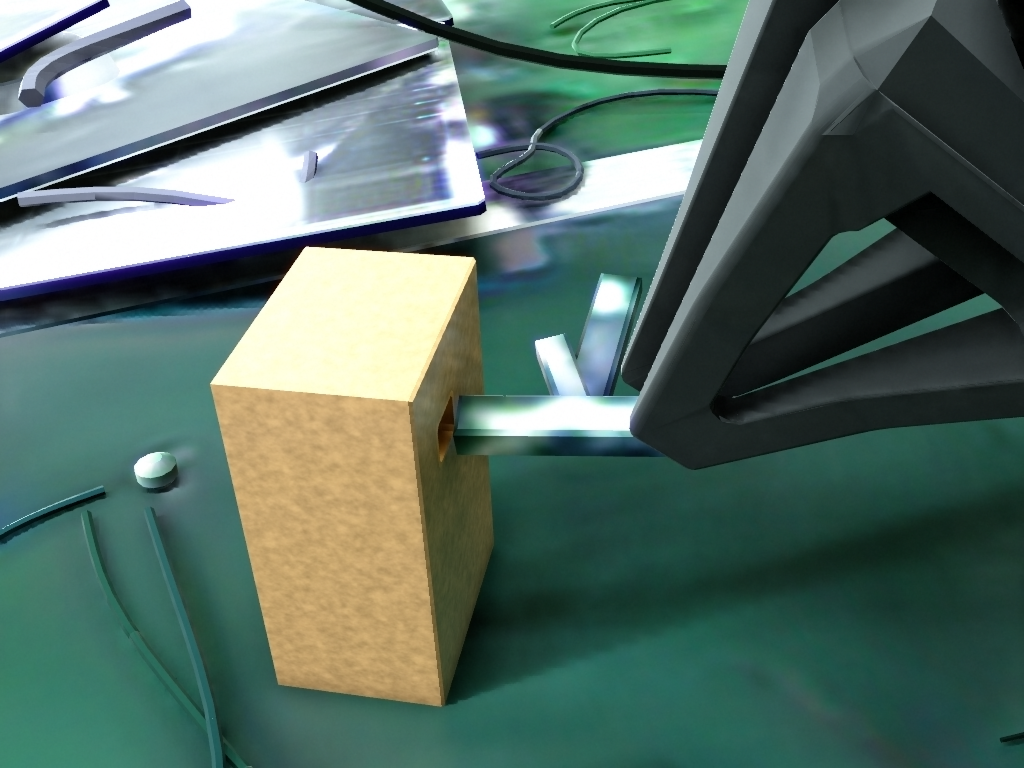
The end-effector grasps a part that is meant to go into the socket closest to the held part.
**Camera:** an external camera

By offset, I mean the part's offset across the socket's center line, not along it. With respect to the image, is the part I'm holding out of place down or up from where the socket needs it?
up
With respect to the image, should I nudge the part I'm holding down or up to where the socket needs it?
down
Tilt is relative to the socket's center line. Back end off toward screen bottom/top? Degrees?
Toward screen top, 2.2°
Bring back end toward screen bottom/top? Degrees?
Toward screen bottom, 2.2°
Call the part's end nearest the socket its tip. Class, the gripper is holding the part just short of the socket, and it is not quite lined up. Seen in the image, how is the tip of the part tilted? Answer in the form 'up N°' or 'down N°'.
down 2.2°
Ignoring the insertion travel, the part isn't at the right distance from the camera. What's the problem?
It's too far from the camera.
